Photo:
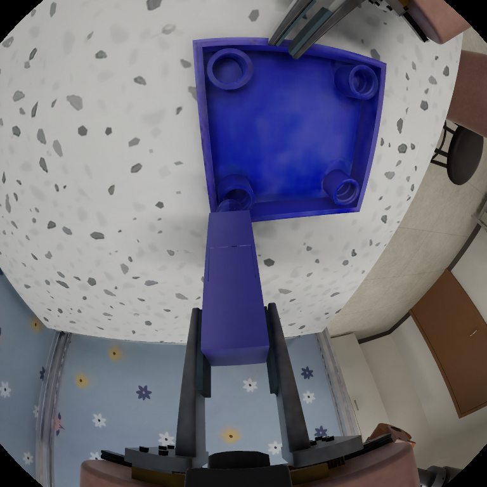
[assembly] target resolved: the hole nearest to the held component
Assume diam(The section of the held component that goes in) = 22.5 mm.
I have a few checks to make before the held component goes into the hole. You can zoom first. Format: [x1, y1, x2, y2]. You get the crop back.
[180, 180, 290, 290]
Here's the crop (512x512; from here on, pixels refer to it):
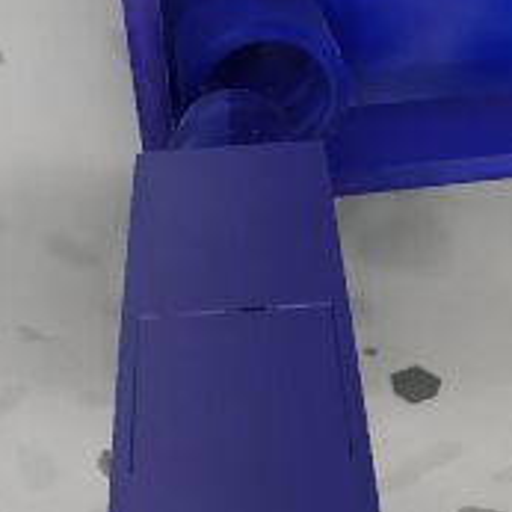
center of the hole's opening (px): (266, 98)
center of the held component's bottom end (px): (233, 133)
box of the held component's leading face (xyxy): [178, 86, 288, 177]
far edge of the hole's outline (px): (277, 152)
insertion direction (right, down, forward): [-0.15, -0.64, 0.75]
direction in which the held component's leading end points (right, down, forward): [-0.07, -0.68, 0.73]
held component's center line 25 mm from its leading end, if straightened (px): (248, 211)
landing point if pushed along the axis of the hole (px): (229, 113)
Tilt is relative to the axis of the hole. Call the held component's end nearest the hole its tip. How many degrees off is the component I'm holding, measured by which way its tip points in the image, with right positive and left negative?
5.1°
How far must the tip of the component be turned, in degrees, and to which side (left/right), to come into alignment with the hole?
5.1 degrees, left
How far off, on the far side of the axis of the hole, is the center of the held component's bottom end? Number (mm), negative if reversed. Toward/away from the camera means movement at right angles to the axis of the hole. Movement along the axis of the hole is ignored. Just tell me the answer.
1.4
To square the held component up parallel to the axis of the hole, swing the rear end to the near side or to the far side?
near side
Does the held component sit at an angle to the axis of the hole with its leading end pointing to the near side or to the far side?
near side
